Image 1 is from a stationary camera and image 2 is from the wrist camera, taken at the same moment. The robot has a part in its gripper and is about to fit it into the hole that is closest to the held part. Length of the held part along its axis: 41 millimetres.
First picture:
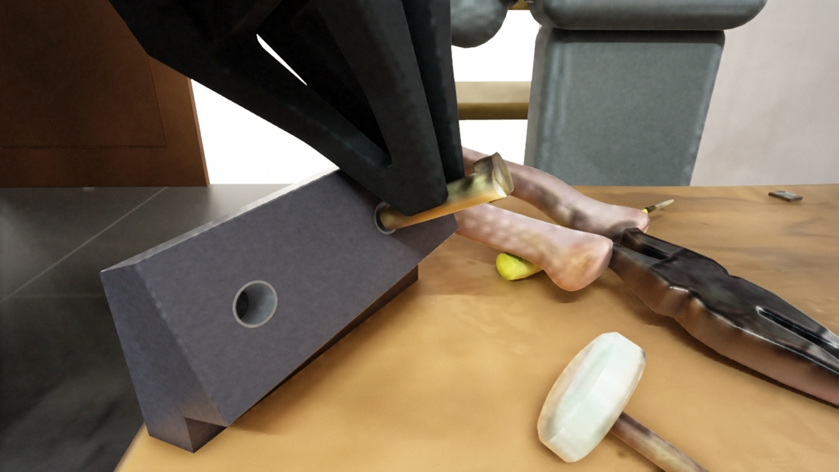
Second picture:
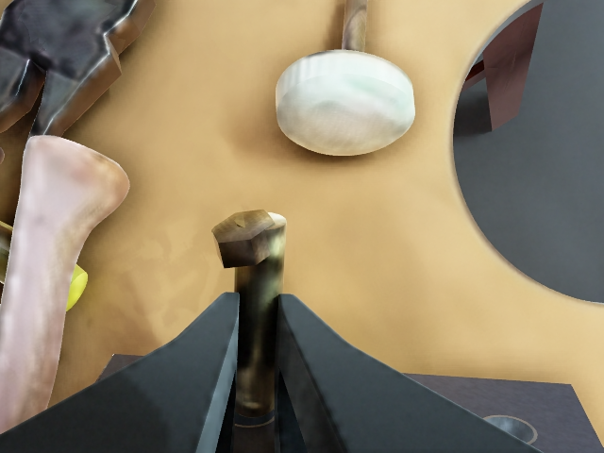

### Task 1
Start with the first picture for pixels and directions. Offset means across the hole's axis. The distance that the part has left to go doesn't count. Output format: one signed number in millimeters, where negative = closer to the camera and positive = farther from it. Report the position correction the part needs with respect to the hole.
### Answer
0.7
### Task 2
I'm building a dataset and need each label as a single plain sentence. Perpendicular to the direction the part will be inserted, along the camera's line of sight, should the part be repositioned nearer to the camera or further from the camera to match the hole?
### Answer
It should be repositioned further from the camera.
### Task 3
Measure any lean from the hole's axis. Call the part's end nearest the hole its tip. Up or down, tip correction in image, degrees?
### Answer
Up 4.3°
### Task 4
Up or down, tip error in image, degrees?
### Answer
Down 4.3°
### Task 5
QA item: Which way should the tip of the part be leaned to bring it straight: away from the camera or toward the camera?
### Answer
The tip should be leaned 2.4° toward the camera.
